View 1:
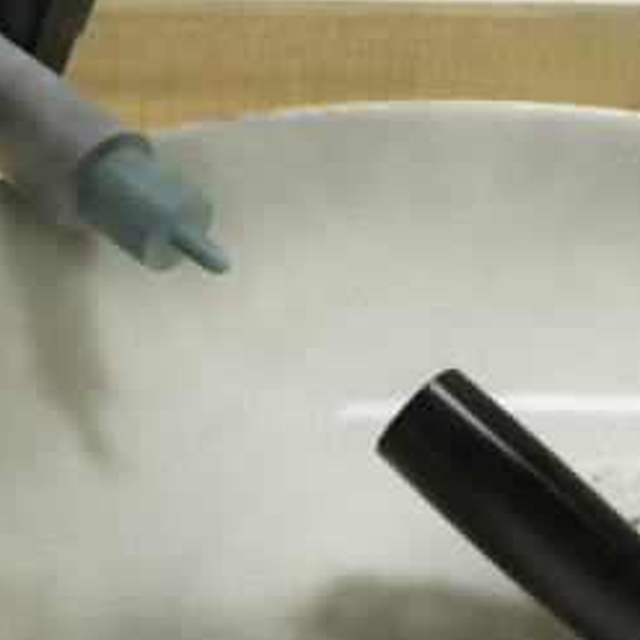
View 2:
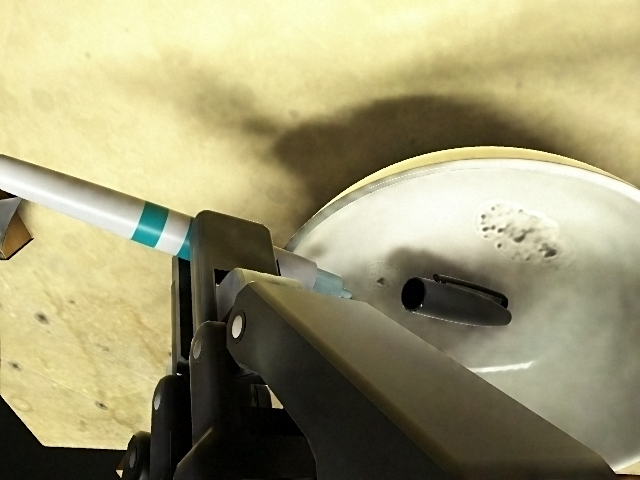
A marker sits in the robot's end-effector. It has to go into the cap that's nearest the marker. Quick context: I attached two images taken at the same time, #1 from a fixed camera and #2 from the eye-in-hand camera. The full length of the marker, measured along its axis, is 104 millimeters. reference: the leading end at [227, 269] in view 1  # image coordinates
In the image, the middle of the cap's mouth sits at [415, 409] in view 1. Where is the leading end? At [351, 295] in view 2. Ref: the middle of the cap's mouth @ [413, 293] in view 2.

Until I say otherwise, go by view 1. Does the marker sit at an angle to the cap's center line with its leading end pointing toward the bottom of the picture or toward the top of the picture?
up

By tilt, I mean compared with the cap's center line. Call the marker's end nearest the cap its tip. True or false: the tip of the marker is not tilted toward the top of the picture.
False

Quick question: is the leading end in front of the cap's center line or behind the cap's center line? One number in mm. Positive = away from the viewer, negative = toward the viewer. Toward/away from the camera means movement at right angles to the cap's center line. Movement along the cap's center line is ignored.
-5.4

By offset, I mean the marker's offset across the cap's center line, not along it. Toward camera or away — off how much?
5.4 mm toward the camera.

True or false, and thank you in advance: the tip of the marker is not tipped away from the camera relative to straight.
True

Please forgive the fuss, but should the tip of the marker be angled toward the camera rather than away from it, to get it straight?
No

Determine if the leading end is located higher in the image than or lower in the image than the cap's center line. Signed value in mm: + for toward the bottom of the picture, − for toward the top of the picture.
+2.3
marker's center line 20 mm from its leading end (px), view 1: [83, 165]
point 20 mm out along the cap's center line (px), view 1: [279, 285]
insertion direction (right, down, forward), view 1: [0.75, 0.66, -0.09]
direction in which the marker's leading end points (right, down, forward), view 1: [0.81, 0.56, -0.16]
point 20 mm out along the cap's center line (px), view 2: [367, 282]
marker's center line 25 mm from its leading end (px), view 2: [282, 271]
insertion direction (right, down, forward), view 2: [0.82, 0.24, 0.51]
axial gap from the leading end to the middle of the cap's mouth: 23.3 mm
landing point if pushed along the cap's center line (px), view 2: [404, 307]
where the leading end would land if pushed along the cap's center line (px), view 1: [392, 419]
